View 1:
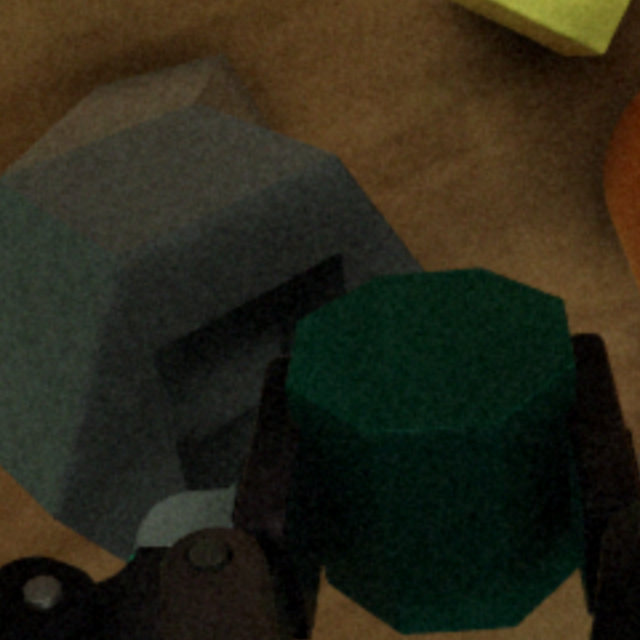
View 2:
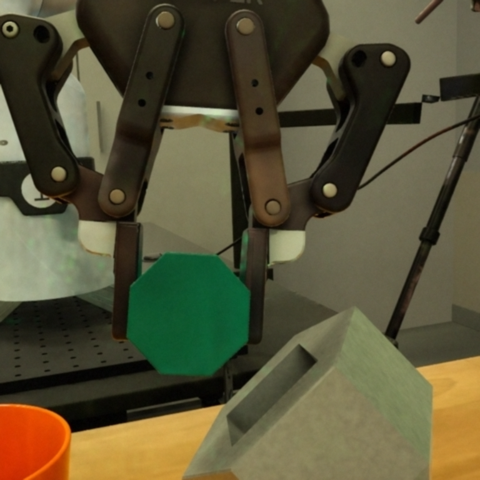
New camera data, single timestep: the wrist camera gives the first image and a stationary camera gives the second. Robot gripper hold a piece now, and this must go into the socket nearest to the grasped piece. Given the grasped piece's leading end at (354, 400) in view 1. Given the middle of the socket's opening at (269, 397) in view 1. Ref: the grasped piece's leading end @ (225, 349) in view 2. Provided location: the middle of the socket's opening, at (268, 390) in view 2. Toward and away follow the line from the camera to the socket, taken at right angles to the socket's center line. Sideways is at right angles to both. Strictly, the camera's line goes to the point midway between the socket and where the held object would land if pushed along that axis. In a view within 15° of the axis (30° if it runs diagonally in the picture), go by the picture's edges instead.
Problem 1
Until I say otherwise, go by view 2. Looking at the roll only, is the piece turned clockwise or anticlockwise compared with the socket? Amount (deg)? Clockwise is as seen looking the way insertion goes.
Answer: 1° anticlockwise
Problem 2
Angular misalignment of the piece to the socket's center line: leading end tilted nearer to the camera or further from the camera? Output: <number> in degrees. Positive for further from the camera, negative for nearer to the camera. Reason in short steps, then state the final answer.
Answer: If it were straight, the piece would be seen about 82° from end-on
It's seen about 81° from end-on
Its tail end leans 82 - 81 = 1° nearer to the camera, so its leading end points further from the camera
Answer: 1
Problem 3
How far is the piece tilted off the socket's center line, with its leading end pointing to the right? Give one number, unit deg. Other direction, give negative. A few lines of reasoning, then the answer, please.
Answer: Leading end at (225, 349)
30 mm back along its center line: (165, 284)
If it were straight, that would be at (163, 286)
The difference has a component of 2.1 px to the right
At about 3.01 px/mm, that's 2.1 / 3.01 = 0.7 mm
Its tail end leans asin(0.7 / 30) = 1° that way, so its leading end points to the left
Answer: -1
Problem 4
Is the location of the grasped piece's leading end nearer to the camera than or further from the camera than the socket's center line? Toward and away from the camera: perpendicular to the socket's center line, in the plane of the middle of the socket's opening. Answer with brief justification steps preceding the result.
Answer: View 2: leading end at (225, 349), socket at (268, 390)
View 1: leading end at (354, 400), socket at (269, 397)
Let g be the gap along the axis, d the offset away from view 2's camera, and s the offset to the right in view 2
s ≈ -0.7 mm
In view 2 it looks 19.5 mm out along the axis: 0.97 g + 0.22 d = 19.5
In view 1 it looks -6.3 mm across the axis (down is positive): 0.55 d + 0.84 s = -6.3
Solving: g = 22.5 mm, d = -10.4 mm
Answer: nearer
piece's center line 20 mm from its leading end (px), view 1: (450, 452)
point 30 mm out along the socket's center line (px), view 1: (396, 471)
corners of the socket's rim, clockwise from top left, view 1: (152, 351), (341, 251), (365, 431), (200, 538)
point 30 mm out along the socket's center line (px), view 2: (209, 330)
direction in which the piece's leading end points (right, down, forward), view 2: [0.68, 0.74, 0.04]
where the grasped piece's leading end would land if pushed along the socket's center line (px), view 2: (271, 397)
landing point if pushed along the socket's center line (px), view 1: (260, 347)
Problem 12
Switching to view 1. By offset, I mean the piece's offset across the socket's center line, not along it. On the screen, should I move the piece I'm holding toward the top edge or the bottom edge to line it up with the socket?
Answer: bottom
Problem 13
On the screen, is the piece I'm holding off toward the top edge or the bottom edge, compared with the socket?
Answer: top
